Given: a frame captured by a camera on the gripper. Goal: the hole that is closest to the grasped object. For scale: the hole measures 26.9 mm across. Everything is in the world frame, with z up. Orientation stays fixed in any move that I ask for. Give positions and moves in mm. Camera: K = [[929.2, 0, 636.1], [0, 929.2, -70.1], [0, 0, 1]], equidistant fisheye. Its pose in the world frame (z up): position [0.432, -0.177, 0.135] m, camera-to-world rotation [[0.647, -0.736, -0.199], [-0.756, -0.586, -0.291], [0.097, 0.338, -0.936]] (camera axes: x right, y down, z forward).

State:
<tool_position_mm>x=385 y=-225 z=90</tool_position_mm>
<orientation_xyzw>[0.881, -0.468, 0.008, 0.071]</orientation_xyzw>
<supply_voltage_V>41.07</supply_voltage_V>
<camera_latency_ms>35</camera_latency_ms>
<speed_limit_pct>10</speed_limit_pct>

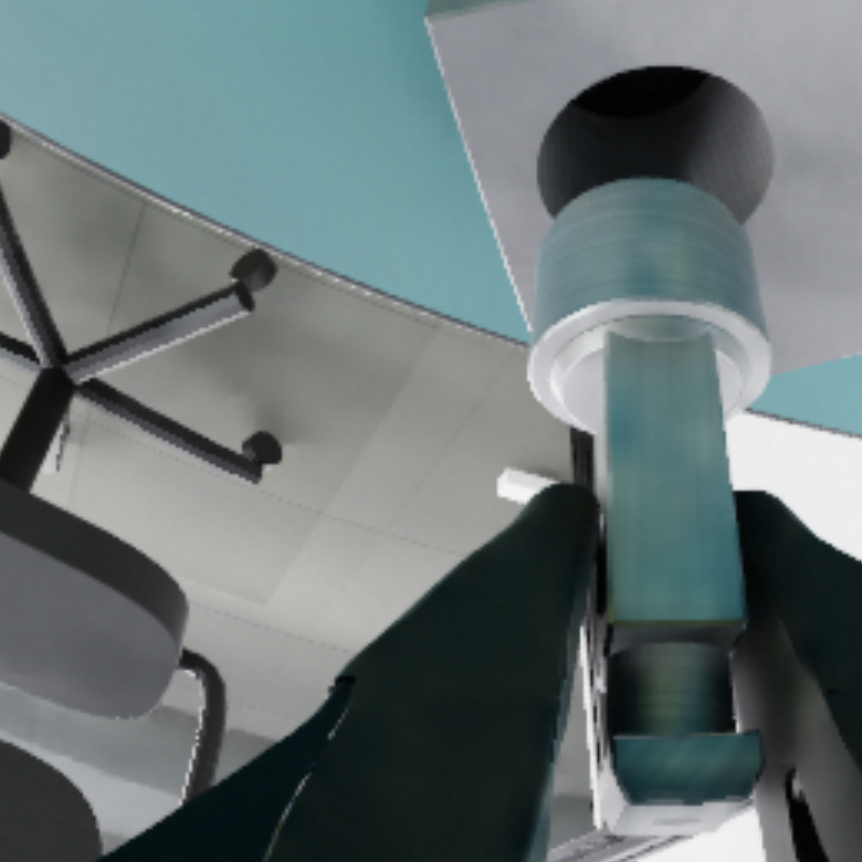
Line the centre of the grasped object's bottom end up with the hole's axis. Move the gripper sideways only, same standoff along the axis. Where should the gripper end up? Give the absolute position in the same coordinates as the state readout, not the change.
x=387 y=-227 z=90
